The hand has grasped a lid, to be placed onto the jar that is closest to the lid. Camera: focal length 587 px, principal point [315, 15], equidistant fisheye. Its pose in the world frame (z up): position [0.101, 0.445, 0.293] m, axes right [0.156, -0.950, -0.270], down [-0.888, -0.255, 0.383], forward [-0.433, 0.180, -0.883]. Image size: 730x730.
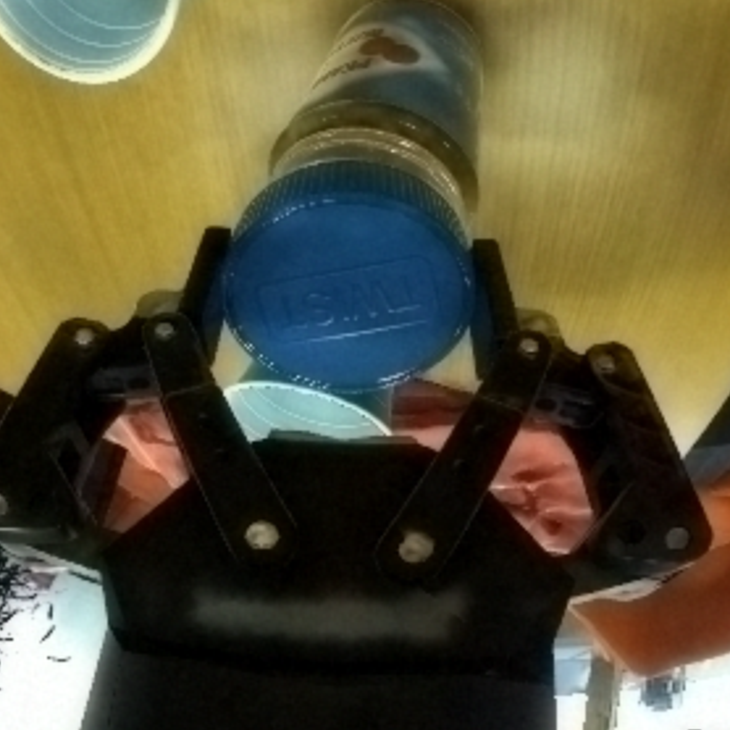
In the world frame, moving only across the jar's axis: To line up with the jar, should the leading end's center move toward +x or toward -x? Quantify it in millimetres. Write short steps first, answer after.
Move to the right ≈ -0.6 mm, along [-0.01, -1.00, 0.00]
Move away from the viewer ≈ -0.5 mm, along [-1.00, 0.01, 0.00]
x: -0.6 × -0.01 + -0.5 × -1.0 = 0.5 mm
Answer: +x, 0.5 mm

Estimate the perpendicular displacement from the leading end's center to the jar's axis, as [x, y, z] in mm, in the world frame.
[0.5, 0.6, 0.0]

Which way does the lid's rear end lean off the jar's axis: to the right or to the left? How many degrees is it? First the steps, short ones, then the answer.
Leading end at [348, 267]
10 mm back along its center line: [347, 286]
If it were straight, that would be at [340, 291]
The difference has a component of 5.0 px to the right
At about 3.47 px/mm, that's 5.0 / 3.47 = 1.4 mm
Its rear end leans asin(1.4 / 10) = 8° that way, so its leading end points to the left
Answer: Right, 8°

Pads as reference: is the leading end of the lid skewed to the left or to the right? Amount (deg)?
Right, 1°

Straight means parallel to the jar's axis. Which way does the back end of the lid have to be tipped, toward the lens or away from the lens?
Away from the lens

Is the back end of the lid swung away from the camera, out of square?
No

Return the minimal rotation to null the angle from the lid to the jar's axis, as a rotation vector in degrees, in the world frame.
[-9, -16, 0]

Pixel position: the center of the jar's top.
[356, 238]

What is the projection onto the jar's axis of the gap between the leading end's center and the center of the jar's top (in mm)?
12.3 mm

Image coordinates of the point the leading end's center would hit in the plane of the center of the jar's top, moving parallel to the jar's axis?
[357, 240]

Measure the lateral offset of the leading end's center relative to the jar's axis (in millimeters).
0.8 mm
